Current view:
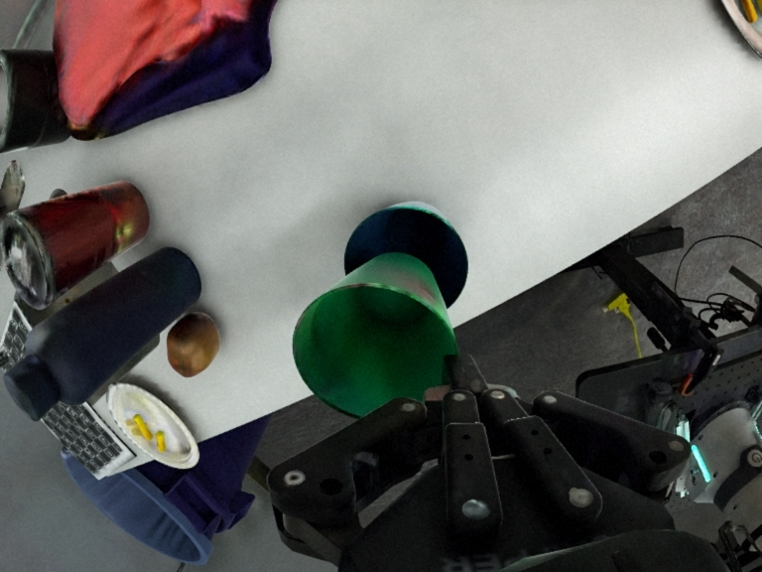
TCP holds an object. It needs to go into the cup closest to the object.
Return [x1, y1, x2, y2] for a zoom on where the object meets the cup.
[300, 170, 560, 430]
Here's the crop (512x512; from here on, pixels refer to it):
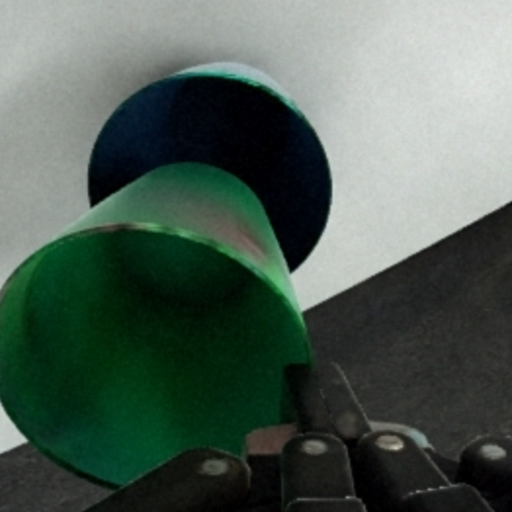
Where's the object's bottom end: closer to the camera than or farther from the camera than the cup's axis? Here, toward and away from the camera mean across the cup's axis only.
farther
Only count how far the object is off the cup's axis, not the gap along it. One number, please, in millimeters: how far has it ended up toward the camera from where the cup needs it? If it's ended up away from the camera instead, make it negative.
-16.3 mm
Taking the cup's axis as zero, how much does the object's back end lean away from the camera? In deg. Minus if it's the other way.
-1
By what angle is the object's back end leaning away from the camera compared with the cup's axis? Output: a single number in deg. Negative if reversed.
-1
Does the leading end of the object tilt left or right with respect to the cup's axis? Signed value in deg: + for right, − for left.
0
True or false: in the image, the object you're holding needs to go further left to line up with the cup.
False
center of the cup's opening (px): (207, 193)
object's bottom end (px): (191, 237)
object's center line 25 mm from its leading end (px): (180, 272)
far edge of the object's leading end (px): (173, 303)
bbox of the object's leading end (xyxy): [113, 161, 270, 306]
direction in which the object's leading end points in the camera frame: [0.16, -0.41, 0.90]
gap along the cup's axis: 0.8 mm
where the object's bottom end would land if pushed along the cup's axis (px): (191, 236)
